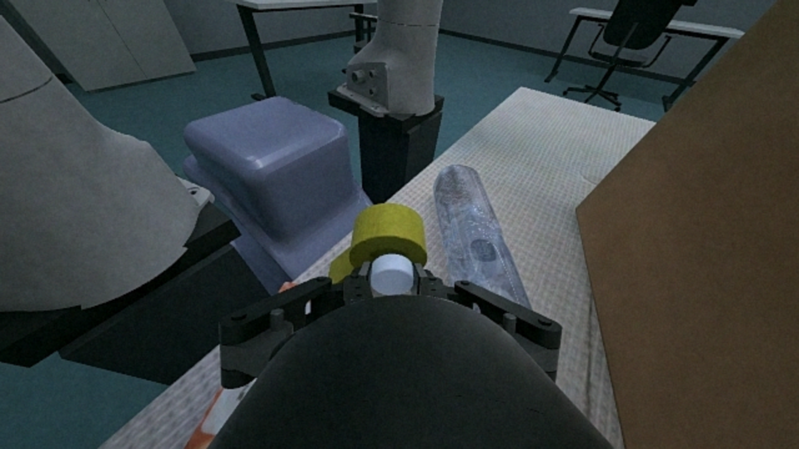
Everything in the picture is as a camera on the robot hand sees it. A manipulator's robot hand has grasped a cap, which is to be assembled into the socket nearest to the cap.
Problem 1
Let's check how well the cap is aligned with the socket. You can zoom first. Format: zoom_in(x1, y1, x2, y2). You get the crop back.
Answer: zoom_in(330, 220, 460, 350)
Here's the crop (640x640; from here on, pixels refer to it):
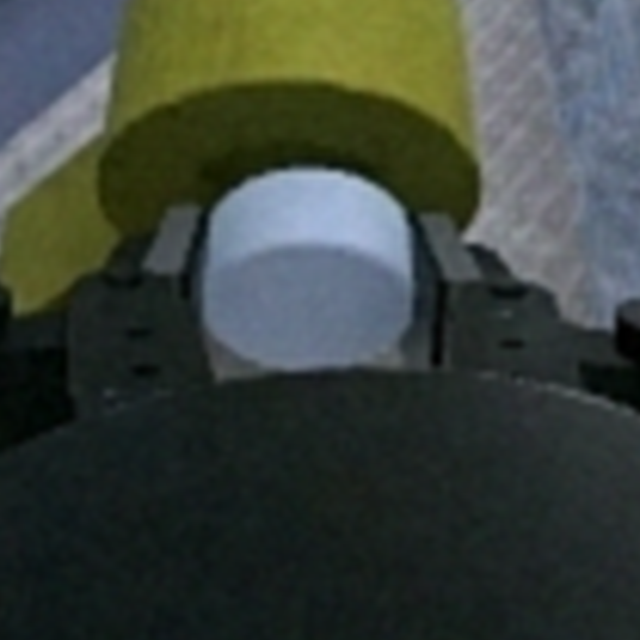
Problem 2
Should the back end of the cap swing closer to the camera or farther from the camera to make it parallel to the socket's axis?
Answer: farther
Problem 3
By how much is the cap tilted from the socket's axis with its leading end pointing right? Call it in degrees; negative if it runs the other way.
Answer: 0
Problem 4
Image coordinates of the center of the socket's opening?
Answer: [289, 200]
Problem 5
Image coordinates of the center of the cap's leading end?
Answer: [308, 234]
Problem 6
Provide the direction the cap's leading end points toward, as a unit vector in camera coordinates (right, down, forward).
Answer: [-0.02, -0.63, 0.78]
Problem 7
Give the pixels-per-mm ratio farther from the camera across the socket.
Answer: 3.4
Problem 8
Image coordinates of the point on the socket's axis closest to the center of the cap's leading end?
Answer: [288, 239]
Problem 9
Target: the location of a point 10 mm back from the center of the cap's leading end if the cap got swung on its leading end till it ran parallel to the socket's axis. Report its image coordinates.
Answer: [307, 290]
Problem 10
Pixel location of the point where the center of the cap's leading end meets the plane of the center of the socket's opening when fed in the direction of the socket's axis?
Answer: [308, 195]
